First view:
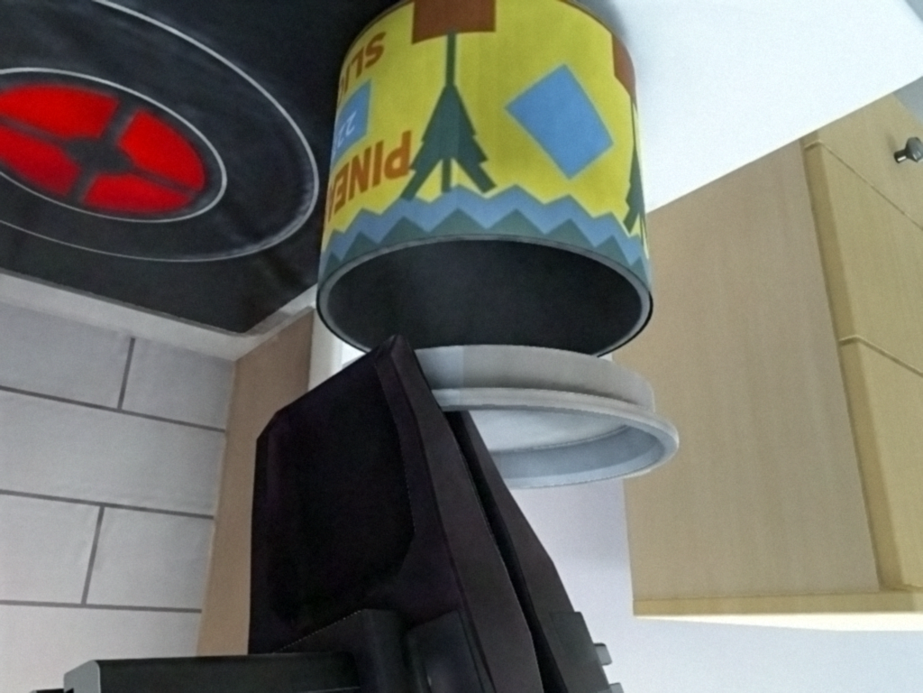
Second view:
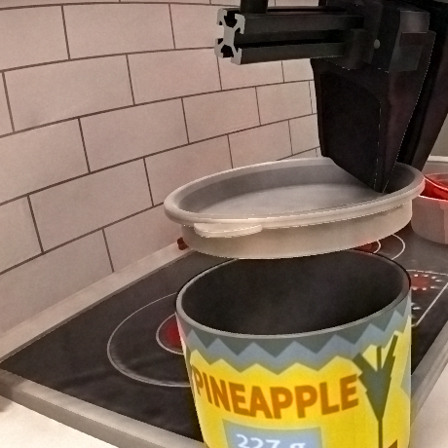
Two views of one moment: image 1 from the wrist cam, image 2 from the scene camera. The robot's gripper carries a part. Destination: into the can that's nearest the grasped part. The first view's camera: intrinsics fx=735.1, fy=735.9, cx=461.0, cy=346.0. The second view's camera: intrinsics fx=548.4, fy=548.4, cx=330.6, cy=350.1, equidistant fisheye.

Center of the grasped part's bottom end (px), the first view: (485, 402)
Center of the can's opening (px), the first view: (483, 318)
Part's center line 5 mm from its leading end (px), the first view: (486, 430)
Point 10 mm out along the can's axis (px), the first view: (482, 367)
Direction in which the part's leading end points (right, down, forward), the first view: [0.01, -0.93, 0.36]
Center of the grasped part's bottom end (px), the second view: (296, 218)
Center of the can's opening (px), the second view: (291, 283)
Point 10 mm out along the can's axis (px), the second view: (288, 247)
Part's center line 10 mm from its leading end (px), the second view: (292, 180)
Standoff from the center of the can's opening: 18 mm
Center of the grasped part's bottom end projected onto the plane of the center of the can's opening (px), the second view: (302, 282)
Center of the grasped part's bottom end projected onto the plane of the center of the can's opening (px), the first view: (487, 312)
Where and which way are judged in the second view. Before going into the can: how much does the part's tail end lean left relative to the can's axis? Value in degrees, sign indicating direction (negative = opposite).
0.9
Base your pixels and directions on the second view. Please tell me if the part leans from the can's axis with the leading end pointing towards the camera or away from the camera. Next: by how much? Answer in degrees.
Away, 1.1°
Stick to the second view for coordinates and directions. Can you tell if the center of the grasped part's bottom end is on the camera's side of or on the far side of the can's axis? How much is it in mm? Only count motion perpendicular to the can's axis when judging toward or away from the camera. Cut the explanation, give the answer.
0 mm
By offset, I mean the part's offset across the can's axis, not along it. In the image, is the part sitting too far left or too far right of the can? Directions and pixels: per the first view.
Right
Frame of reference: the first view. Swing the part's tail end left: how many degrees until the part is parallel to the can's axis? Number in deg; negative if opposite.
1.0
